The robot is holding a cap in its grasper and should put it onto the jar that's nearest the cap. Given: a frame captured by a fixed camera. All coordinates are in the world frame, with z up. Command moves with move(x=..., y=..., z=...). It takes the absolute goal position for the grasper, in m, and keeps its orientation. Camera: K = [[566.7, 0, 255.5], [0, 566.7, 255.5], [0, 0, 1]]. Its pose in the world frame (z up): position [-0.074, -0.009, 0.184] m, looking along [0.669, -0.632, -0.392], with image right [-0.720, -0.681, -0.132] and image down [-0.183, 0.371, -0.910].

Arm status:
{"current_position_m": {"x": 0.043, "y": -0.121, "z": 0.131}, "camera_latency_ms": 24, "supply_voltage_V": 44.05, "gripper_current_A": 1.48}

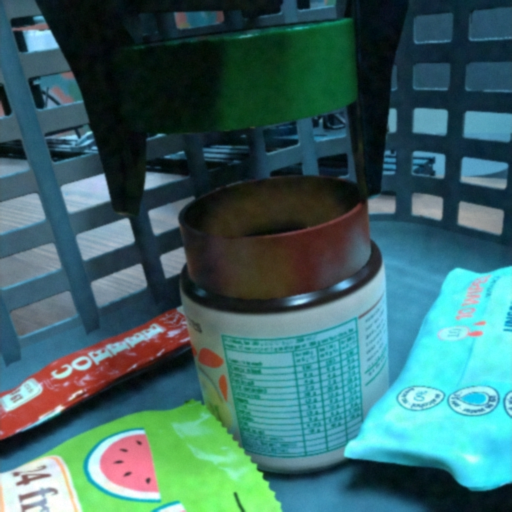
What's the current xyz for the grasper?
{"x": 0.043, "y": -0.121, "z": 0.131}
